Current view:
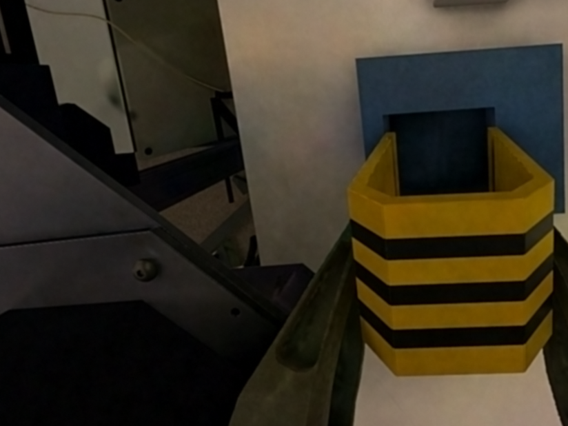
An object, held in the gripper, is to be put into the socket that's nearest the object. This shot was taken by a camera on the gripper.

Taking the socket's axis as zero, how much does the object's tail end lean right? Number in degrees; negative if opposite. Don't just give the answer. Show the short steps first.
Leading end at (443, 174)
50 mm back along its center line: (448, 220)
If it were straight, that would be at (450, 216)
The difference has a component of 3.1 px left
At about 2.63 px/mm, that's 3.1 / 2.63 = 1.2 mm
Its tail end leans asin(1.2 / 50) = 1° that way, so its leading end points right
Answer: -1
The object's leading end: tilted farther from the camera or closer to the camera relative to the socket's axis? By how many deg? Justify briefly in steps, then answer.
Leading end at (443, 174)
50 mm back along its center line: (448, 220)
If it were straight, that would be at (450, 216)
The difference has a component of 3.9 px farther from the camera
At about 2.5 px/mm, that's 3.9 / 2.5 = 1.6 mm
Its tail end leans asin(1.6 / 50) = 2° that way, so its leading end points closer to the camera
Answer: Closer, 2 degrees
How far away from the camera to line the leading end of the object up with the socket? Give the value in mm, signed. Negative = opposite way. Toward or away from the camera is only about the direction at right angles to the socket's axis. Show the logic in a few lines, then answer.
Leading end at (443, 174), socket at (441, 157)
Gap along the axis ≈ 2.9 mm
Pushed straight in, it lands at (443, 173)
Its miss has a component of 15.6 px farther from the camera
Scale that way ≈ 1.77 px/mm
Offset = 15.6 / 1.77 = 8.8 mm
Answer: -8.8
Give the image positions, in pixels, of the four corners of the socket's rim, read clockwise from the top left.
(382, 114), (494, 106), (498, 198), (390, 206)
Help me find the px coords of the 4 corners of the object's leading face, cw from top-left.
(385, 132), (497, 126), (498, 215), (392, 220)
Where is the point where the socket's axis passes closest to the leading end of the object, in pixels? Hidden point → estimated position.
(441, 159)
